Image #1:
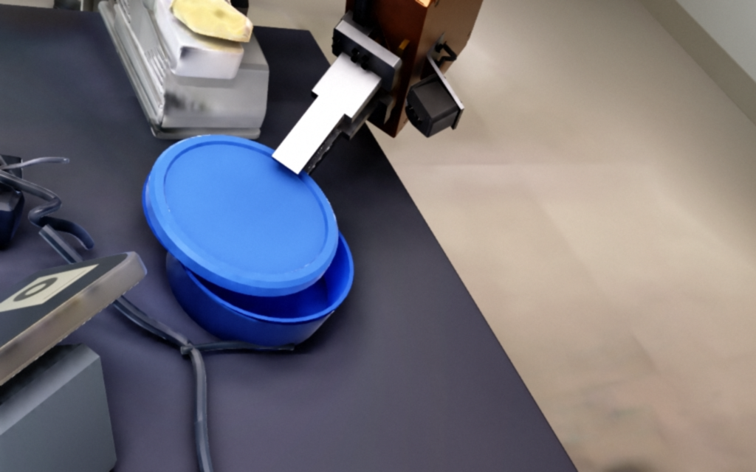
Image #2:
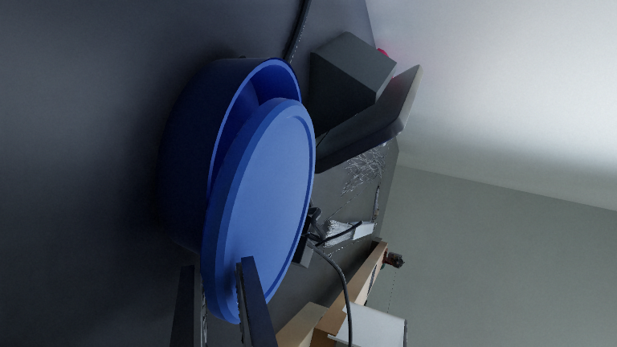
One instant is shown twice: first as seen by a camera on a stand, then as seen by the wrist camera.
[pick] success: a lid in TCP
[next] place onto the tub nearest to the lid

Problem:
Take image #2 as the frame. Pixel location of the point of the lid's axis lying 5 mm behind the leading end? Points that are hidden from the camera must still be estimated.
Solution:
[272, 209]
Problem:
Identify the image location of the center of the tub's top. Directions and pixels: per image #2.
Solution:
[265, 165]
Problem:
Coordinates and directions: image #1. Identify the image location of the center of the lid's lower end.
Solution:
[242, 216]
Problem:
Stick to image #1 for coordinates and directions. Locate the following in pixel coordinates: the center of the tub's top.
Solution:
[264, 245]
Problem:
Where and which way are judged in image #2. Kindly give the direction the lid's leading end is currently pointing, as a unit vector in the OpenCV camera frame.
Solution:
[-0.93, -0.22, 0.28]
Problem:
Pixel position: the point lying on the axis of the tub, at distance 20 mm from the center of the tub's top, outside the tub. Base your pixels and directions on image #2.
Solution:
[307, 175]
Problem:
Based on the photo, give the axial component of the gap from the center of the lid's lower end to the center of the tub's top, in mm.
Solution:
1.1
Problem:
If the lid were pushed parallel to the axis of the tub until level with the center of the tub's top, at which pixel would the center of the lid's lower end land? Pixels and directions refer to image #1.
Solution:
[241, 217]
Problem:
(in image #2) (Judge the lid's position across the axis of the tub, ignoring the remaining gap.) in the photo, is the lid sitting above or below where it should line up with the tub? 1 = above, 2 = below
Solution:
2
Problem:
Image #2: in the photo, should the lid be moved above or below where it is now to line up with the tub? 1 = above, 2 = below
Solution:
1
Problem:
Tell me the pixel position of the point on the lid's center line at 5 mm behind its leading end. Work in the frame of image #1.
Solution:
[245, 208]
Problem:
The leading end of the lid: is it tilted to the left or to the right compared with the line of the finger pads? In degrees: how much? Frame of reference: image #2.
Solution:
55° left
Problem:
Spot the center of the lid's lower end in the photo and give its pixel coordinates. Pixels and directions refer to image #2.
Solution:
[262, 206]
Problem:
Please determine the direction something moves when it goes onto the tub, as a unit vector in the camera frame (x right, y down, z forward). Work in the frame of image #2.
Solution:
[-0.94, -0.22, 0.28]
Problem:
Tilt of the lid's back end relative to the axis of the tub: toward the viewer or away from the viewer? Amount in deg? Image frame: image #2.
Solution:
0°
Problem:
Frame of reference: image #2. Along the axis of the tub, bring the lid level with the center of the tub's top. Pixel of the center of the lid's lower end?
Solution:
[260, 206]
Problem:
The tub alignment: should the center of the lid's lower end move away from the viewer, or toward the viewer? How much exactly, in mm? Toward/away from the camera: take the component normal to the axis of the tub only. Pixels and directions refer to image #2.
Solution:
6.0 mm toward
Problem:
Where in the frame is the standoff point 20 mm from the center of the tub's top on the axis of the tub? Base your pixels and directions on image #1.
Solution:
[278, 217]
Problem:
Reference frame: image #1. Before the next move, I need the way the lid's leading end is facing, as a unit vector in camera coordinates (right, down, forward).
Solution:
[-0.40, 0.67, 0.63]
